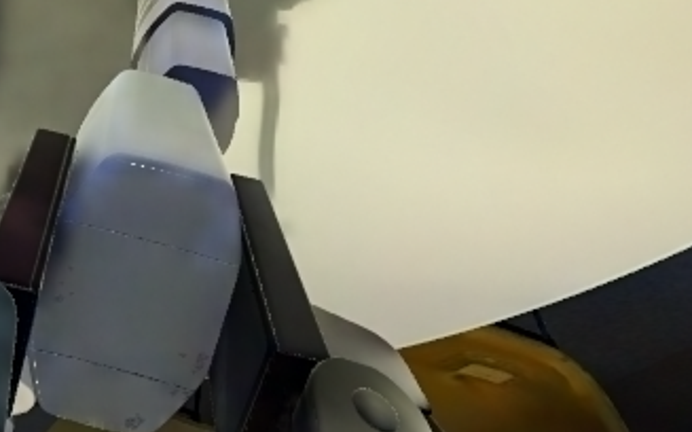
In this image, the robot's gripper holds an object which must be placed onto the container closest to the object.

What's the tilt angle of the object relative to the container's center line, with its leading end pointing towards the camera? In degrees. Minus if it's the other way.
-18.9

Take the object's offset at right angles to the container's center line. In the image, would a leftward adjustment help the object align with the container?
No

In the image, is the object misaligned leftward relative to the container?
Yes

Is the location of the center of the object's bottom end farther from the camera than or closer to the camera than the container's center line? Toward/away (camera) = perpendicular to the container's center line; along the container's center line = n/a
Closer

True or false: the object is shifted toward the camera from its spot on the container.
True

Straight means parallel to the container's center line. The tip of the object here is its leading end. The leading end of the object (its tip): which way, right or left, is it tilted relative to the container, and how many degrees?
Left, 2.4°

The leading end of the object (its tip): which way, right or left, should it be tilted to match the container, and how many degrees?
Right, 2.4°

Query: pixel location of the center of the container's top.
(182, 132)

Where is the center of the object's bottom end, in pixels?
(134, 168)

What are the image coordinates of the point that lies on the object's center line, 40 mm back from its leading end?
(131, 287)

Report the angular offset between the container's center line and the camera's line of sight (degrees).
41.5°

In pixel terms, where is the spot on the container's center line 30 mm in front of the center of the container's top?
(185, 230)

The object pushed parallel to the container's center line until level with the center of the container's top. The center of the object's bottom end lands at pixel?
(137, 122)

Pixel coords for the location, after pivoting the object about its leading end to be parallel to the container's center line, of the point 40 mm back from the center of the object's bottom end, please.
(121, 347)
